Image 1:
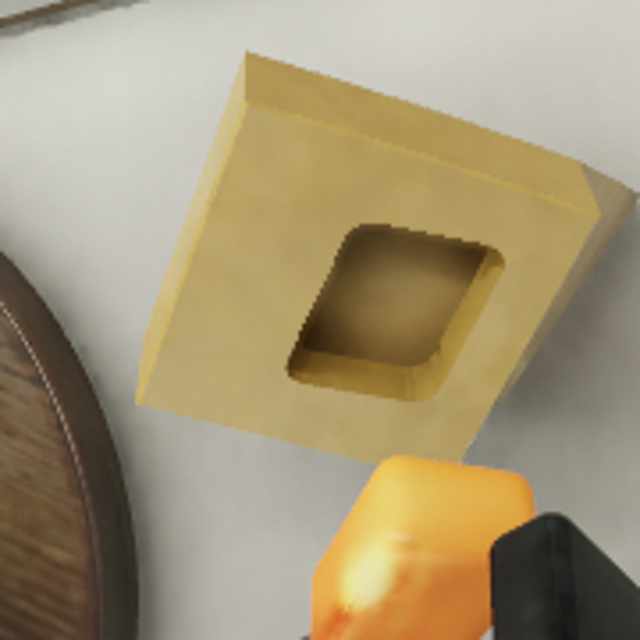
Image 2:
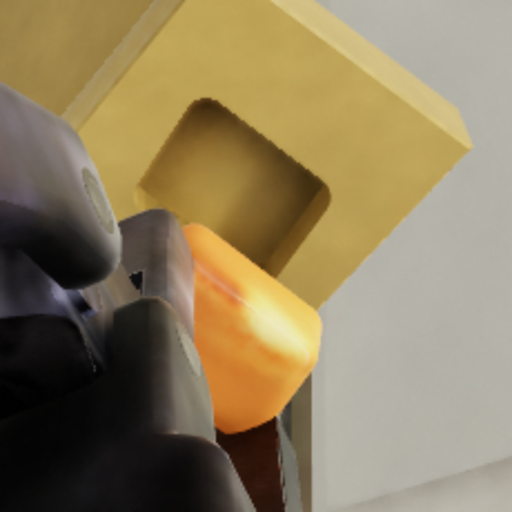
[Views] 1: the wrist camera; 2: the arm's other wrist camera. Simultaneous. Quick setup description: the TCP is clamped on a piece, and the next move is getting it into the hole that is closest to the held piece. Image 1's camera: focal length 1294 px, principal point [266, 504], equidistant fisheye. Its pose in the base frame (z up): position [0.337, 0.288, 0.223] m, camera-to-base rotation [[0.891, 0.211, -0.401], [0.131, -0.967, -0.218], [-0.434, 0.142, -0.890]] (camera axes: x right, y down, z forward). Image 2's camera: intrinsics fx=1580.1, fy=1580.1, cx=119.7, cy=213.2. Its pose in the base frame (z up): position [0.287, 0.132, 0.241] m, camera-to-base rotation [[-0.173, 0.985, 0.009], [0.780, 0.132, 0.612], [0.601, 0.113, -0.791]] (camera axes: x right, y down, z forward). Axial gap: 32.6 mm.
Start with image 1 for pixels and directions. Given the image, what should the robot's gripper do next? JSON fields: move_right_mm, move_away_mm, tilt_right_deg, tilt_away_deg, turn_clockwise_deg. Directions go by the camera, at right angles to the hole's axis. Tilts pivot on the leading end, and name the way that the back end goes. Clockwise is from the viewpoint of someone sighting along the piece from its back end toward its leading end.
{"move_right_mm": 0.6, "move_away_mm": -2.3, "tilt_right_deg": 1, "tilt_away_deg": -5, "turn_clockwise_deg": 0}
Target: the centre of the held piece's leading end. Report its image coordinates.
[415, 520]
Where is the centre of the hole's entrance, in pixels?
[393, 316]
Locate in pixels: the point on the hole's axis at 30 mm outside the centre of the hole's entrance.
[416, 486]
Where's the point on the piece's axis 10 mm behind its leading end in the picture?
[423, 598]
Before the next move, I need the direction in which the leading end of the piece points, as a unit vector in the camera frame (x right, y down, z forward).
[-0.01, -0.75, 0.67]
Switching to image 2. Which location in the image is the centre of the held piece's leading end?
[224, 308]
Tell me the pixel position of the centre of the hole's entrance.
[232, 196]
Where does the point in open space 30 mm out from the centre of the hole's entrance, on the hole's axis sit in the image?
[241, 304]
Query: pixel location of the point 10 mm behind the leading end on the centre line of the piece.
[220, 350]
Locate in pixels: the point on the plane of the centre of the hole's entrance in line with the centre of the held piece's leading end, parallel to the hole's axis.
[217, 189]
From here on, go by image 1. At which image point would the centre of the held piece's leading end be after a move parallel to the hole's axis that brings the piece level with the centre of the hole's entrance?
[390, 332]
